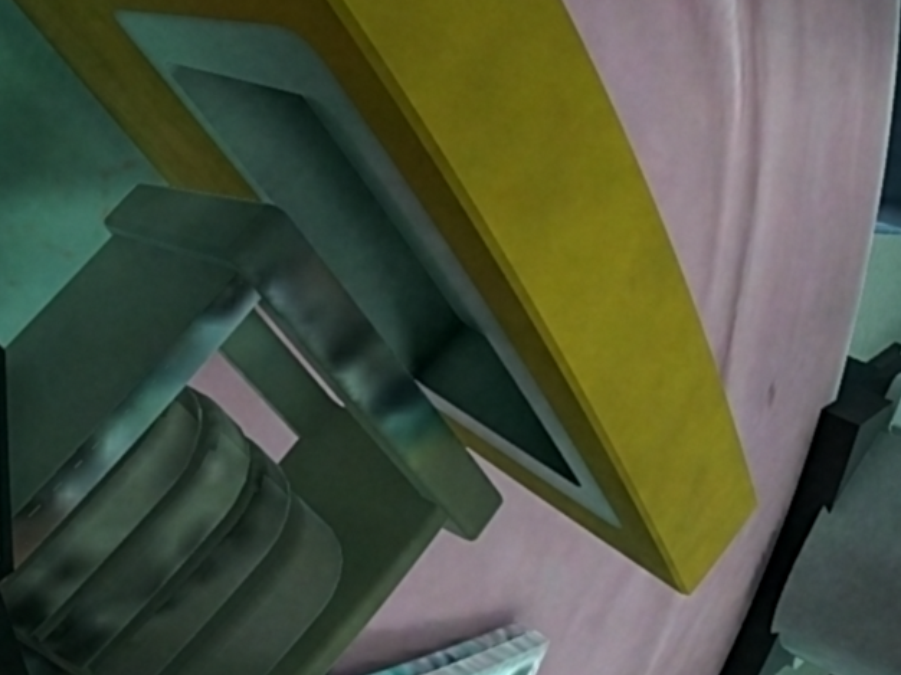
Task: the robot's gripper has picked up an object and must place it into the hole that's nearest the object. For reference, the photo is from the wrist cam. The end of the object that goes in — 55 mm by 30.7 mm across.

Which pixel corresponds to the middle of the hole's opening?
(384, 285)

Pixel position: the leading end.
(330, 349)

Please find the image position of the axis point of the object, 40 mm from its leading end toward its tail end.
(107, 605)

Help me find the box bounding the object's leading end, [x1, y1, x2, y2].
[134, 178, 510, 503]

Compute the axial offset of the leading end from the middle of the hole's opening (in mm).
7.1 mm

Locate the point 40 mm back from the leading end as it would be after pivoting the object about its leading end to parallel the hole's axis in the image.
(89, 575)

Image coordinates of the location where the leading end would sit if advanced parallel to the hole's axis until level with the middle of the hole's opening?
(370, 307)

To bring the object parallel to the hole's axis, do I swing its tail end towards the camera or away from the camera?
away

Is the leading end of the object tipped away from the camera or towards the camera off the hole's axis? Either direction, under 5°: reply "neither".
away

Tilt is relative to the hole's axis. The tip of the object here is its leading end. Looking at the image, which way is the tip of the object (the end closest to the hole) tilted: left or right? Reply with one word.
left

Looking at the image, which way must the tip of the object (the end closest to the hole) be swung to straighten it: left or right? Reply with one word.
right

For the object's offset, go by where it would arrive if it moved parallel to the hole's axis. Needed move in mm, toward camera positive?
14.6 mm

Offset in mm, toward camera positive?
-14.6 mm

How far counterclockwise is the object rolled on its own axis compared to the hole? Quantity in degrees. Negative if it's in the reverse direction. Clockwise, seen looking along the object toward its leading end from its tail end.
1

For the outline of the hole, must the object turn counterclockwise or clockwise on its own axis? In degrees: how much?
clockwise, 1°

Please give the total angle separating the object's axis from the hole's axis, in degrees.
10°
